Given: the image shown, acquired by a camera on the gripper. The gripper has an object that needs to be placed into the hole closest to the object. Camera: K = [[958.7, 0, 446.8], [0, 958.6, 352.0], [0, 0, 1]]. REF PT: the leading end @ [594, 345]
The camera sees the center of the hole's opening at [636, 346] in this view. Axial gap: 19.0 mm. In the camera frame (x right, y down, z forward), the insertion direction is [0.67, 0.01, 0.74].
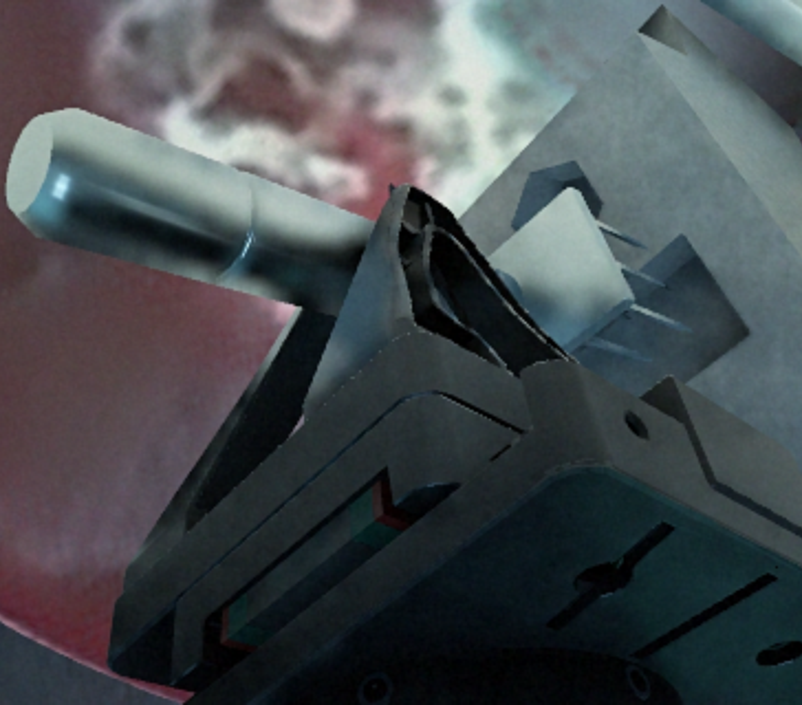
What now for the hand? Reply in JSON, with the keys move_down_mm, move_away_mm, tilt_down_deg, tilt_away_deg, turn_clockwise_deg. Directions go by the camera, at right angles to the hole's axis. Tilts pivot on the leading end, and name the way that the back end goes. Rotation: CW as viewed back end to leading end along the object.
{"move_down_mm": -0.2, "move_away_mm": -0.2, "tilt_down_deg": 10, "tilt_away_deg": -2, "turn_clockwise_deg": -1}

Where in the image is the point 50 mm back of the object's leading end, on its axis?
[452, 300]

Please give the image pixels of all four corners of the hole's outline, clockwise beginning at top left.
[539, 357], [682, 231], [751, 333], [593, 453]

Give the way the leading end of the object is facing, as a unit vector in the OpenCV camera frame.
[0.68, 0.18, 0.71]

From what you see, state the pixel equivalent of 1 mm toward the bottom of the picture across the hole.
4.0

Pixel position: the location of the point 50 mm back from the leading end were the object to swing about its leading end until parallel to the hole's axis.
[454, 341]

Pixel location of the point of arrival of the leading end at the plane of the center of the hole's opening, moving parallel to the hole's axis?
[635, 347]

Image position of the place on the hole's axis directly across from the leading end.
[594, 345]

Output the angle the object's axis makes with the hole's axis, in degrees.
10°
